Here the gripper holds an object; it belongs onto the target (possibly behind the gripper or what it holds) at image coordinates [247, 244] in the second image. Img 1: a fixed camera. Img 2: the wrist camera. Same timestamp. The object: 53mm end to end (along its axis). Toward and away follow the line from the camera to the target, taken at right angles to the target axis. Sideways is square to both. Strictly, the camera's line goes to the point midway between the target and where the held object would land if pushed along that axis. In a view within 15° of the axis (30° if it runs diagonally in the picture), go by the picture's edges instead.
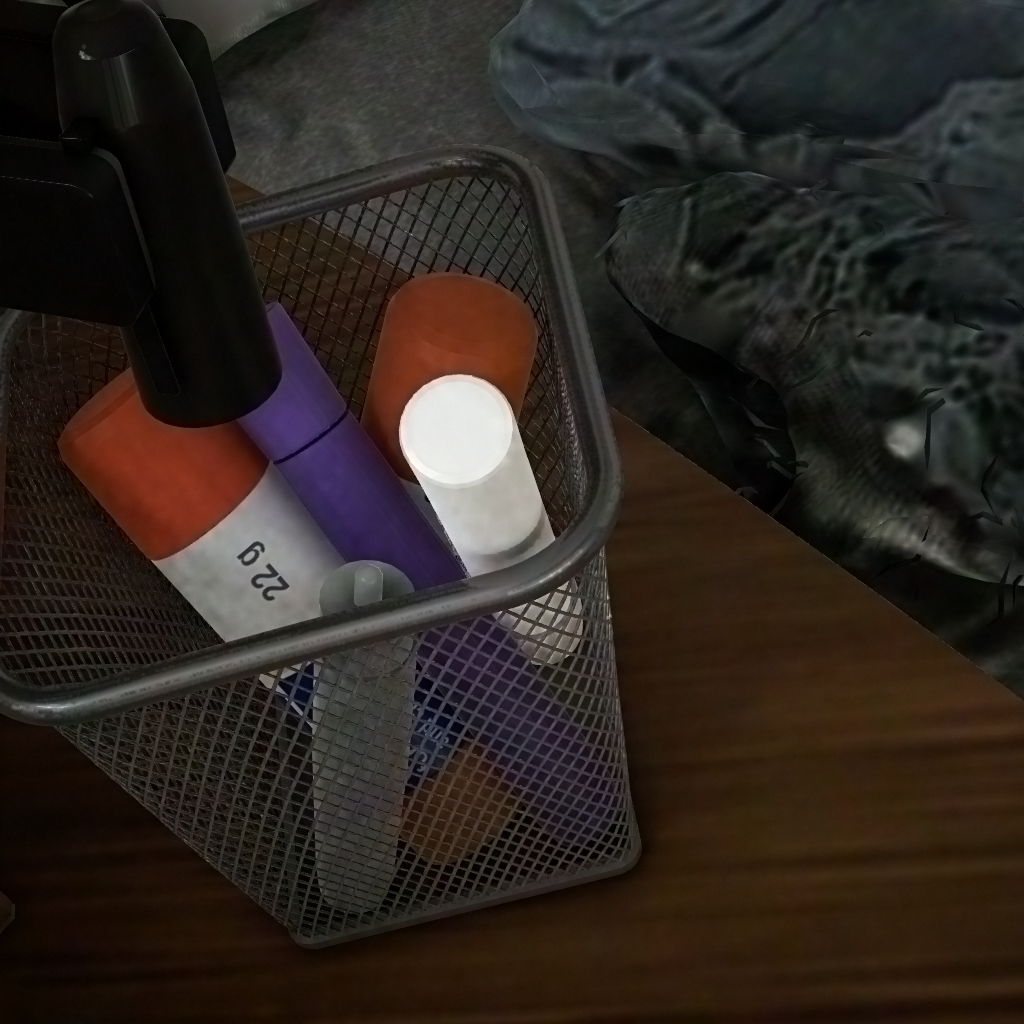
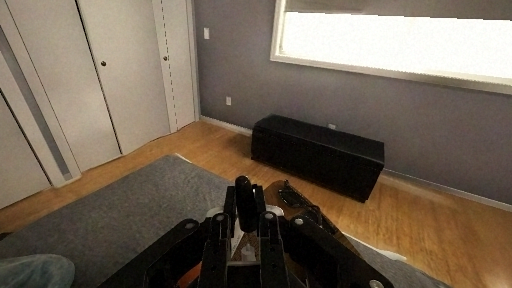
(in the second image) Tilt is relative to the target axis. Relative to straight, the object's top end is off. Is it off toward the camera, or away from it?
away

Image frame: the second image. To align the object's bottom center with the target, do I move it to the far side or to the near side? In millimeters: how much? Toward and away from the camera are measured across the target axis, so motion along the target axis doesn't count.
Far side, 8 mm

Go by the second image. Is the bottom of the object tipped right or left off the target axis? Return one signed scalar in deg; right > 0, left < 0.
7.7

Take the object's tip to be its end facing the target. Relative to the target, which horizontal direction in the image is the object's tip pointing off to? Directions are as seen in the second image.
Right
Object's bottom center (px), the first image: (212, 381)
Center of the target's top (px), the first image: (365, 571)
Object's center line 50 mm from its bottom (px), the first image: (103, 30)
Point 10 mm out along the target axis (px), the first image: (343, 527)
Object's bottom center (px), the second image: (249, 224)
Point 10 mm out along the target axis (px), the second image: (247, 238)
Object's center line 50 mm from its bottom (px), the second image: (242, 179)
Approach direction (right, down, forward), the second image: [-0.03, 0.88, 0.47]
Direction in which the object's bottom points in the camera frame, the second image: [0.11, 0.91, 0.40]
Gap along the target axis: 40 mm
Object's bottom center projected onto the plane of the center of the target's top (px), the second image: (249, 251)
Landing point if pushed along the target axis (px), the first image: (313, 572)

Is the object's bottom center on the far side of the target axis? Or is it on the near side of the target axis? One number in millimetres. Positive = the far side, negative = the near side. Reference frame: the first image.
4

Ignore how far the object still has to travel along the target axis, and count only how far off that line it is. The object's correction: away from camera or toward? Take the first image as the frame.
Toward the camera.
